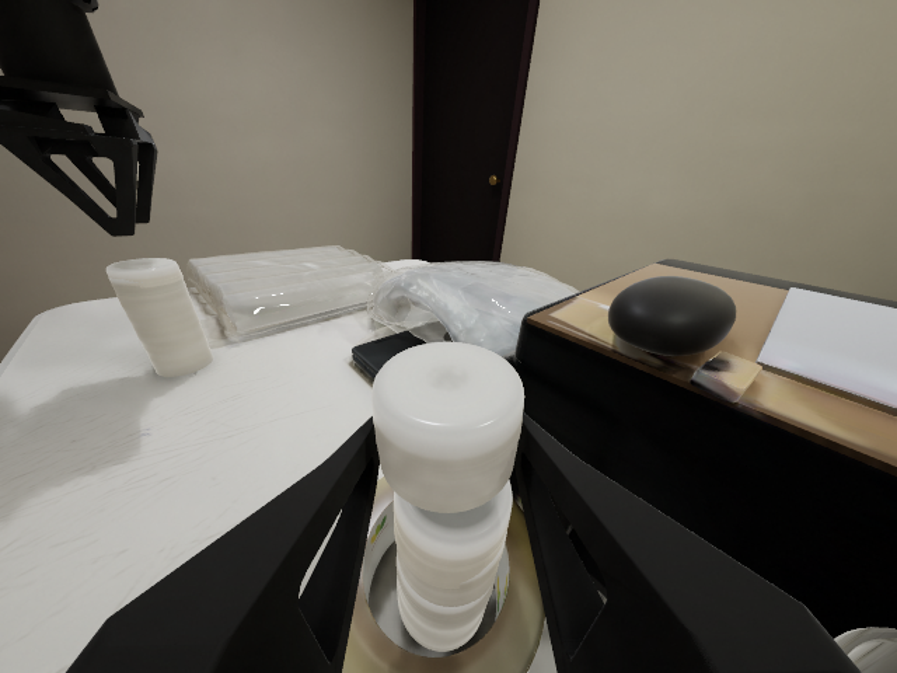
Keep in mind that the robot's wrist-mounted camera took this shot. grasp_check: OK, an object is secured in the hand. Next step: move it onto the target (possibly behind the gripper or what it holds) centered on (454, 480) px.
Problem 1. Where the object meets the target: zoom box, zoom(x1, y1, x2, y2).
zoom(310, 350, 570, 610)
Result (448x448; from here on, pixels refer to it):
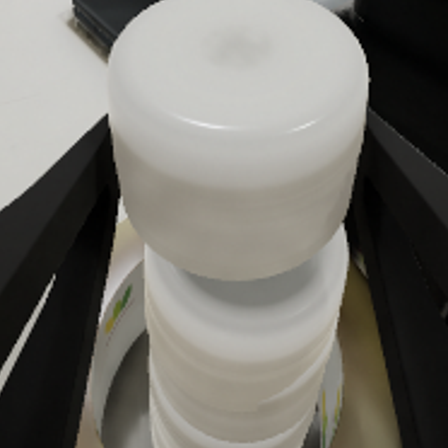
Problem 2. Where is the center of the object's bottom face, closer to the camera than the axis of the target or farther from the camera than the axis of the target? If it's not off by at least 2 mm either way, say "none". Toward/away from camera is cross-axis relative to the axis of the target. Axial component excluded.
none
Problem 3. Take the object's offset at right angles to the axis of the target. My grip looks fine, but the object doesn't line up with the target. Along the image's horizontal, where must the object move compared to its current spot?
To the right of it.
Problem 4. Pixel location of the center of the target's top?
(248, 223)
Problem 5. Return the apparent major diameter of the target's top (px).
197 px
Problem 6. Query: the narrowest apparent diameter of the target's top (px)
178 px
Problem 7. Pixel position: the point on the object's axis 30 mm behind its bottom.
(237, 62)
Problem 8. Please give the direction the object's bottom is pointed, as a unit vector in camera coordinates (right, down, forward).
[-0.01, 0.87, 0.49]
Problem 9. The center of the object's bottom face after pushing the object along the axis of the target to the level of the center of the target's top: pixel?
(230, 223)
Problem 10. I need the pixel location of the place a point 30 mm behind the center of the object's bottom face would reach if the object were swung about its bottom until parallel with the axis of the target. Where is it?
(246, 60)
